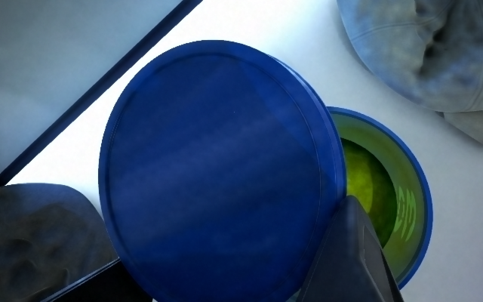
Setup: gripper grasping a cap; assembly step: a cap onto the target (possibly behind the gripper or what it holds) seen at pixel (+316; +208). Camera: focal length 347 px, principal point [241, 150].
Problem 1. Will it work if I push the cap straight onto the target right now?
No. Tilt the cap's tail end 10° to the right and 4° toward the top of the picture, pivoting on its leading end. Shift the cap 27.4 mm to the right and 10.8 mm toward the bottom of the picture. Then slide it straight on.
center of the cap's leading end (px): [214, 178]
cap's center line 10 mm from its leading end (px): [195, 180]
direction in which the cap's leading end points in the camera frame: [0.46, 0.00, 0.89]
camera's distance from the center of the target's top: 13.0 cm
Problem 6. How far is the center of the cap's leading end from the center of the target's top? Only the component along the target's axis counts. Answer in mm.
Hard to tell from nearly end-on: probably 25 to 39 mm. A side view would help.
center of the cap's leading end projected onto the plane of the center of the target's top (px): [244, 178]
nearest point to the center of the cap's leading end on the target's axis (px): [305, 216]
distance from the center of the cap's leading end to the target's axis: 29.5 mm
